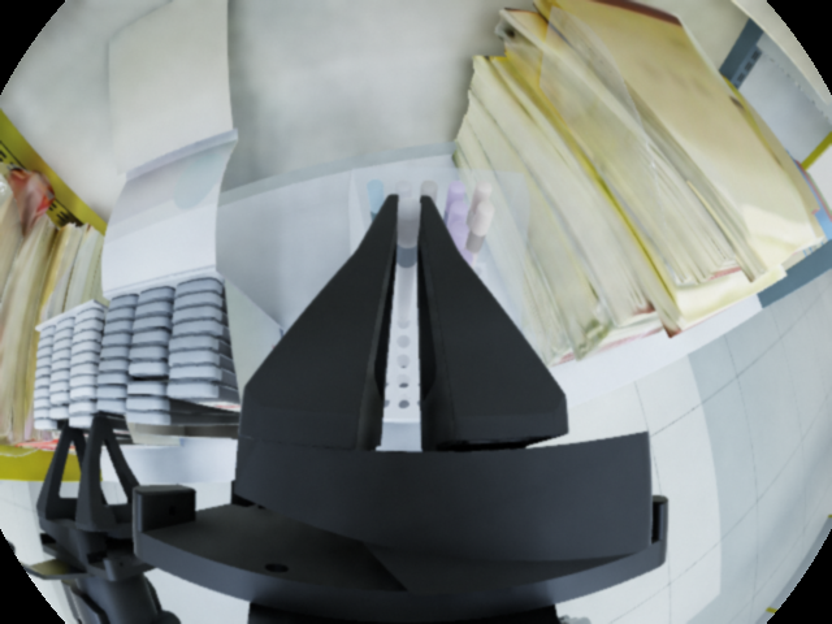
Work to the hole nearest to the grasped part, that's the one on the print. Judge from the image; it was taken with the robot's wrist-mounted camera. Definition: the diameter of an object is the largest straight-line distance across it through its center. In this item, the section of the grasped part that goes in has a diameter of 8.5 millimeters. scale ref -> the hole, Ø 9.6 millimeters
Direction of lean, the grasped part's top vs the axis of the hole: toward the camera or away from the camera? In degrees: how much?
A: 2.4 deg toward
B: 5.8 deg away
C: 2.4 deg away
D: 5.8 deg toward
D
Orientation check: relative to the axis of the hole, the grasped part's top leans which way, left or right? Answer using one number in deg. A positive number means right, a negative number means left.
+1.5
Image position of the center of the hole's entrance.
(403, 322)
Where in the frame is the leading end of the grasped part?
(403, 316)
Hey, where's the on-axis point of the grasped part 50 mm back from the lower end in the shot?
(404, 294)
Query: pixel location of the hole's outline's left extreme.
(396, 322)
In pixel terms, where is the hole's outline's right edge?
(410, 321)
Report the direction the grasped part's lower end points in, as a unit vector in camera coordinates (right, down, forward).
[-0.05, 0.26, 0.97]
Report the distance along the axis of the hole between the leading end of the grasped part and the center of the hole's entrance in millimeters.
Hard to tell at this size: roughly 0 to 22 mm. A closer look would settle it.
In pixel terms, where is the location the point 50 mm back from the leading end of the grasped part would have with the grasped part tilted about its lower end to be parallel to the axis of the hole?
(401, 286)
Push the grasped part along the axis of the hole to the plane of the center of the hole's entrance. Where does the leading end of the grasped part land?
(403, 318)
